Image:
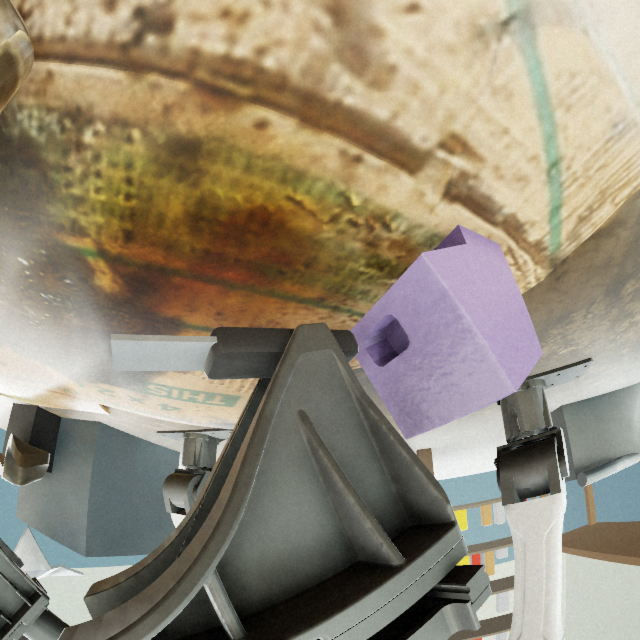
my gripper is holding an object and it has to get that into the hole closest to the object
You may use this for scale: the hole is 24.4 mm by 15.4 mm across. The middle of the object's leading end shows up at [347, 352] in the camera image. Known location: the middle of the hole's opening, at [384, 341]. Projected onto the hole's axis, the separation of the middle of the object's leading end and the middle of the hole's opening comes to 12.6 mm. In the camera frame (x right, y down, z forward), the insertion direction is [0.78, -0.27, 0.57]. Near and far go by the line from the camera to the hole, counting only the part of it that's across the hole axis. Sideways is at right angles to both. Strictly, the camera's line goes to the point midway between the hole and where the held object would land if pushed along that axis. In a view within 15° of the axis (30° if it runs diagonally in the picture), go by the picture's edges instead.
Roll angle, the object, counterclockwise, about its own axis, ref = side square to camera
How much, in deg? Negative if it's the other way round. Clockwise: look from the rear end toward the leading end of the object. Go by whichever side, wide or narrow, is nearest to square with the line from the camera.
+30

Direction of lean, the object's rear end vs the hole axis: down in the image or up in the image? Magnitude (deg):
up, 17°

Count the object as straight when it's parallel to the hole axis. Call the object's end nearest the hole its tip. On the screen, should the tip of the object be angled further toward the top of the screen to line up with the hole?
Yes

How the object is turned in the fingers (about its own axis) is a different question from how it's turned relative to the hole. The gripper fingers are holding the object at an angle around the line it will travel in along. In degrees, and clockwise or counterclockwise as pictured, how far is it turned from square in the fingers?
6 degrees, counterclockwise

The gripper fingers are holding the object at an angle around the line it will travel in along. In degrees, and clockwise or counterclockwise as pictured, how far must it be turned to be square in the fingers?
6 degrees, clockwise

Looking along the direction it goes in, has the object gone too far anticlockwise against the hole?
Yes

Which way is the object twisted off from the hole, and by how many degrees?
Counterclockwise, 5°

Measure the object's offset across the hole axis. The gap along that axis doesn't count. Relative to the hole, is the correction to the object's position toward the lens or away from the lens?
Toward the lens
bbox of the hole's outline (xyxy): [363, 314, 408, 366]
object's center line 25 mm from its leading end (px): [291, 353]
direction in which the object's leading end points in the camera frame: [0.84, 0.04, 0.55]
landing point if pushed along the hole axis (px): [368, 342]
